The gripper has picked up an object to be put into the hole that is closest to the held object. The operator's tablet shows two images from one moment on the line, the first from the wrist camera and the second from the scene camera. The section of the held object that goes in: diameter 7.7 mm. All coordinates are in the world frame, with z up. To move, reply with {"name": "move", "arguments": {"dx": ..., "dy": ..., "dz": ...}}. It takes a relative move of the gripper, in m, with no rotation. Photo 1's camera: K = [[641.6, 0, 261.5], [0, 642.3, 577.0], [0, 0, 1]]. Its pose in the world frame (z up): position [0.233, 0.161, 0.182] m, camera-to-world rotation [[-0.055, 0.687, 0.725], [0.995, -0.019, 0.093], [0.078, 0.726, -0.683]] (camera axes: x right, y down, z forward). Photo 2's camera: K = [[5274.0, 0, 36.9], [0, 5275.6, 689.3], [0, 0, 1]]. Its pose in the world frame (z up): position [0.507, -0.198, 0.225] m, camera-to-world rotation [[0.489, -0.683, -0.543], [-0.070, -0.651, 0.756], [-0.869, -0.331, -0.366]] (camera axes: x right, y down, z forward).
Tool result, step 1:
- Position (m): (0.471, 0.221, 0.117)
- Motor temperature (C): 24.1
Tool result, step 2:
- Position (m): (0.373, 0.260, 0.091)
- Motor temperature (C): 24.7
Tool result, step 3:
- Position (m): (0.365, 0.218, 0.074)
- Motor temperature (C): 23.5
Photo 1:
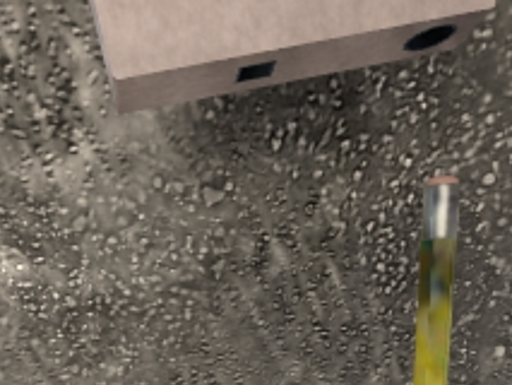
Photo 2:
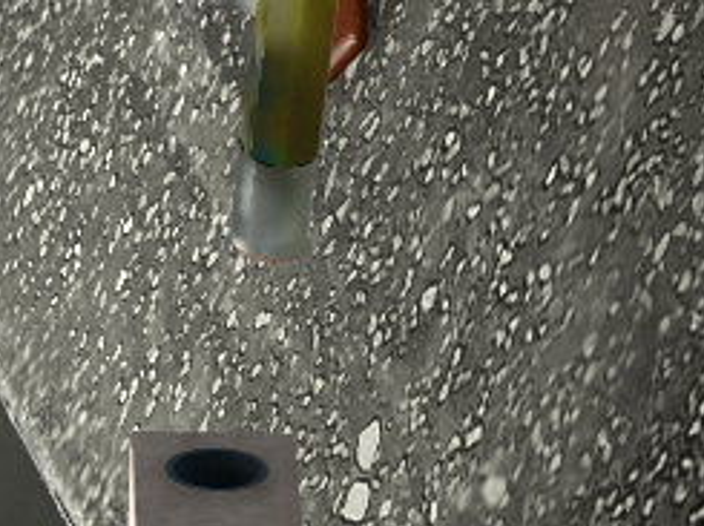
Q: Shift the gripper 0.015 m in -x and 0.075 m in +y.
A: {"name": "move", "arguments": {"dx": -0.015, "dy": 0.075, "dz": 0.000}}
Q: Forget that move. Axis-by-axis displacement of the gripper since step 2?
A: (-0.008, -0.042, -0.017)
